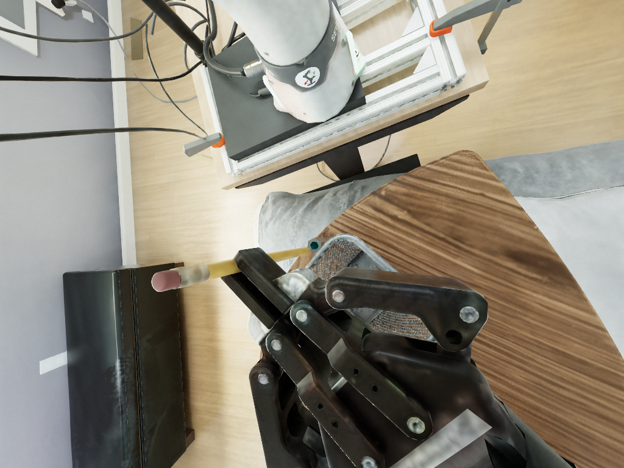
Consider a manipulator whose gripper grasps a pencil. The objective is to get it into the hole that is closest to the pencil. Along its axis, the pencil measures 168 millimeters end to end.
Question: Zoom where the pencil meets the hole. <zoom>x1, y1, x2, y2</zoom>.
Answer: <zoom>260, 200, 360, 300</zoom>
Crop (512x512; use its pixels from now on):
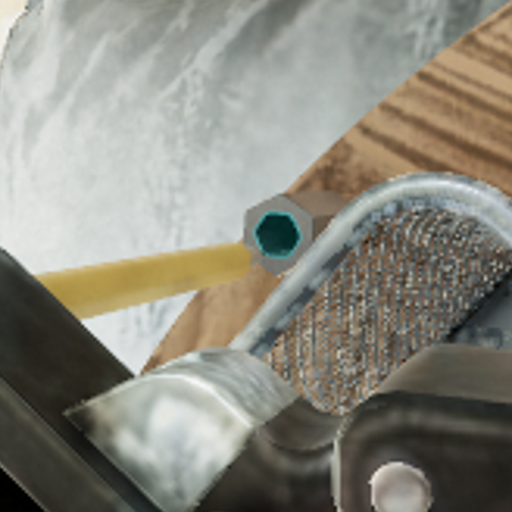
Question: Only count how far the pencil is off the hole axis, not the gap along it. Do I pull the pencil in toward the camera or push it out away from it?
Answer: Pull it in toward the camera, 2 mm.
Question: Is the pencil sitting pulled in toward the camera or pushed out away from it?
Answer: Pushed out away from the camera, 2 mm.
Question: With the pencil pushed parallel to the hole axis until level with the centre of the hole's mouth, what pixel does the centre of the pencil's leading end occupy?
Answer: (273, 252)
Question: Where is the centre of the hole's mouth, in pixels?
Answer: (277, 234)
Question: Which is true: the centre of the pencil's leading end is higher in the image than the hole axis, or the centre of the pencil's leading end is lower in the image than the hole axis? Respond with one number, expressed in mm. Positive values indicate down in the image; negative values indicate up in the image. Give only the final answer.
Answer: 4
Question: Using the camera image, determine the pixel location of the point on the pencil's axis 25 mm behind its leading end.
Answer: (220, 263)
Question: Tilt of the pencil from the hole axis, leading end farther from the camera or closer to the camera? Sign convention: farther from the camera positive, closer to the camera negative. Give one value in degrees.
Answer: 0
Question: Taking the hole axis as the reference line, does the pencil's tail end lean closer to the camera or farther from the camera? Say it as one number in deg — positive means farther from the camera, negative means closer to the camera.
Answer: 0
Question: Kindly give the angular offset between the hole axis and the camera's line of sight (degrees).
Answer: 18
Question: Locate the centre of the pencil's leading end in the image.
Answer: (262, 254)
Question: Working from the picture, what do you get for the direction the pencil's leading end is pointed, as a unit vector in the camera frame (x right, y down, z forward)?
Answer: [0.31, 0.00, 0.95]
